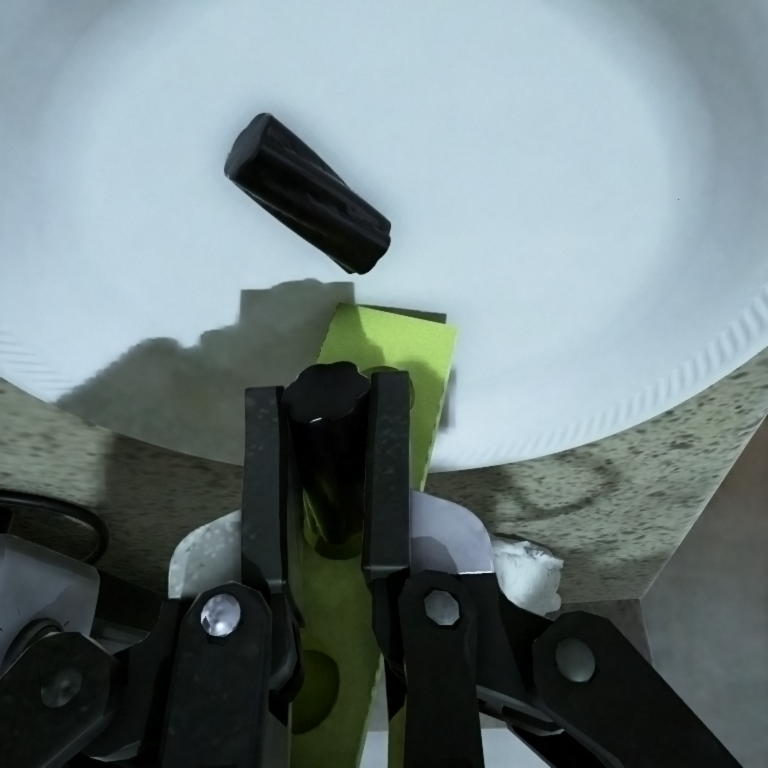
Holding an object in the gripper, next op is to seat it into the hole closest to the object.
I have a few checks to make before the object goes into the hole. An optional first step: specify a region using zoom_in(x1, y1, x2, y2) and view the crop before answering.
zoom_in(190, 270, 500, 580)
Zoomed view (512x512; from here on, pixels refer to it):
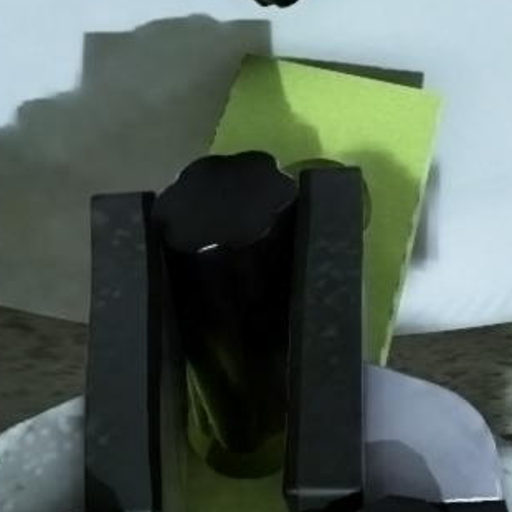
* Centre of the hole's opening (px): (252, 412)
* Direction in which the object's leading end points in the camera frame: [0.05, 0.71, 0.70]
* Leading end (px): (254, 405)

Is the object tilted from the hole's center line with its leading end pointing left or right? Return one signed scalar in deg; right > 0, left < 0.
1

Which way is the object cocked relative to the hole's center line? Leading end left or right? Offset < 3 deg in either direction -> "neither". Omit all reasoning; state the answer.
neither

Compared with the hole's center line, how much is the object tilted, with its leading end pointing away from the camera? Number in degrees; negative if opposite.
-14
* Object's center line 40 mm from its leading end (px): (217, 202)
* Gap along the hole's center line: 3.0 mm
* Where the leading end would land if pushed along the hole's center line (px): (255, 412)
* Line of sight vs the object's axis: 33 deg

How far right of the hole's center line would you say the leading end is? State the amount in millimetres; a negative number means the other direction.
0.5
